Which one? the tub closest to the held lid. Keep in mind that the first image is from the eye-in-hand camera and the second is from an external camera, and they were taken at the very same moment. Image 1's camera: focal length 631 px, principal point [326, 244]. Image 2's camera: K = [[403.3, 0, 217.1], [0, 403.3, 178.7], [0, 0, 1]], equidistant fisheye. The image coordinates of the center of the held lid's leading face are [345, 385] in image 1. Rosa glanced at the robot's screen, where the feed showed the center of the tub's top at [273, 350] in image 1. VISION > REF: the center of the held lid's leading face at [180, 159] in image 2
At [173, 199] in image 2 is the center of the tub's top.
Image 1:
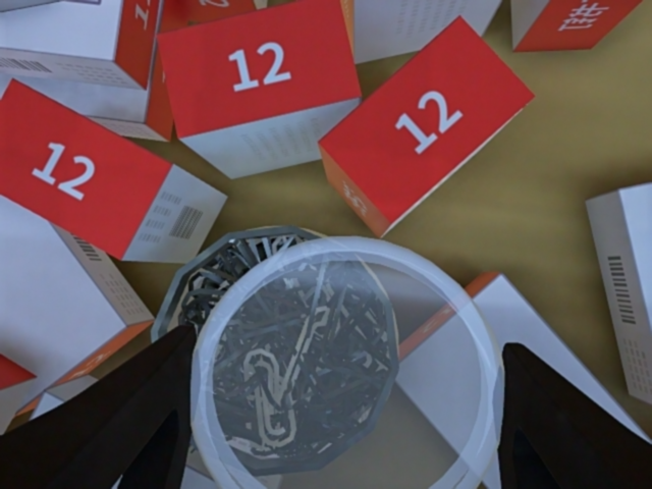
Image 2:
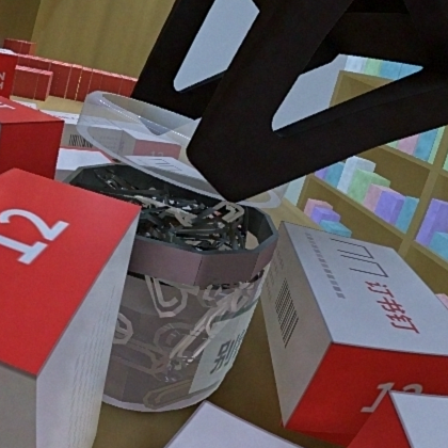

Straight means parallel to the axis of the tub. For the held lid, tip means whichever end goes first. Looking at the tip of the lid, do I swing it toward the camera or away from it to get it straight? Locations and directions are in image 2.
Away

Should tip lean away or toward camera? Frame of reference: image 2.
away

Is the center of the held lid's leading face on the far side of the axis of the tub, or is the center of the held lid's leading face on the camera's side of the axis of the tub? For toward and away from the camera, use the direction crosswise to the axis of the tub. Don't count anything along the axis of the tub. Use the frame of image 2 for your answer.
Far side

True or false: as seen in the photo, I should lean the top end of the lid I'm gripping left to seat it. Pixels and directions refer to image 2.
True

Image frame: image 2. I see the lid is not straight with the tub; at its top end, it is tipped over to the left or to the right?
It is tipped to the right.
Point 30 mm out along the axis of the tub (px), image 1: [248, 375]
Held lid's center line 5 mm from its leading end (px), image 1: [345, 393]
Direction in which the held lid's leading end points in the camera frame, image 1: [0.04, -0.08, 1.00]
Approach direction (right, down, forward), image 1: [0.04, 0.04, 1.00]
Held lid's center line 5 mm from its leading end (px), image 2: [187, 141]
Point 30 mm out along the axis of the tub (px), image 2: [209, 67]
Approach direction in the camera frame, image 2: [-0.27, 0.93, 0.25]
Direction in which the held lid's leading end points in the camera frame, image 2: [-0.37, 0.91, 0.18]
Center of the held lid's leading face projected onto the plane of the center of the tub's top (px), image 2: [174, 180]
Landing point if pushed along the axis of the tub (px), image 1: [346, 379]

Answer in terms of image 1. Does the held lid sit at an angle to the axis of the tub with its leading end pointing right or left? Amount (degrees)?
0 deg

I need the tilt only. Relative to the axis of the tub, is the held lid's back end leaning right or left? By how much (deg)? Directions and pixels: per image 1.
0 deg

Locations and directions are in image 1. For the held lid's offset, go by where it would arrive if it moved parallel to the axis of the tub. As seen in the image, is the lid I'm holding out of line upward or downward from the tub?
downward
